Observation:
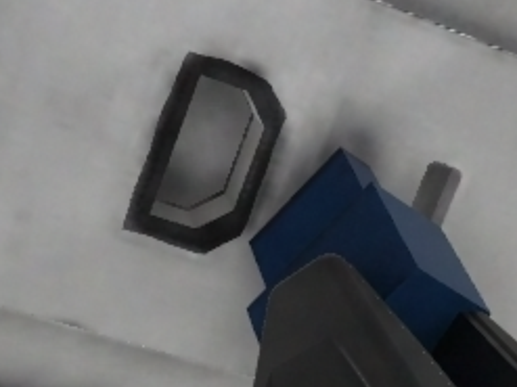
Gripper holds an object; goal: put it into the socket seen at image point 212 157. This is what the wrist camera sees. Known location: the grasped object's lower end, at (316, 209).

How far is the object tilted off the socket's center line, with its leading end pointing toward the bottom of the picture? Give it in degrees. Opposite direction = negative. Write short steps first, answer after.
Leading end at (316, 209)
10 mm back along its center line: (340, 260)
If it were straight, that would be at (334, 233)
The difference has a component of 29.6 px toward the bottom of the picture
At about 8.37 px/mm, that's 29.6 / 8.37 = 3.5 mm
Its tail end leans asin(3.5 / 10) = 20° that way, so its leading end points toward the top of the picture
=> -20
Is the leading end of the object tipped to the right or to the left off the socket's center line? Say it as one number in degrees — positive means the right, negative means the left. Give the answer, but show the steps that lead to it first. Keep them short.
Leading end at (316, 209)
10 mm back along its center line: (340, 260)
If it were straight, that would be at (334, 233)
The difference has a component of 7.0 px to the right
At about 8.59 px/mm, that's 7.0 / 8.59 = 0.8 mm
Its tail end leans asin(0.8 / 10) = 5° that way, so its leading end points to the left
=> -5
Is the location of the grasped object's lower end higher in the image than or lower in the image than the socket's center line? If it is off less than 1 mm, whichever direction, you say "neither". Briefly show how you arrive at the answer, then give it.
Leading end at (316, 209), socket at (212, 157)
Gap along the axis ≈ 3.8 mm
Pushed straight in, it lands at (310, 201)
Its miss has a component of 48.6 px toward the bottom of the picture
Scale that way ≈ 7.96 px/mm
Offset = 48.6 / 7.96 = 6.1 mm
=> Lower
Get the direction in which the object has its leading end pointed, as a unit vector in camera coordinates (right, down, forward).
[-0.28, -0.60, 0.75]
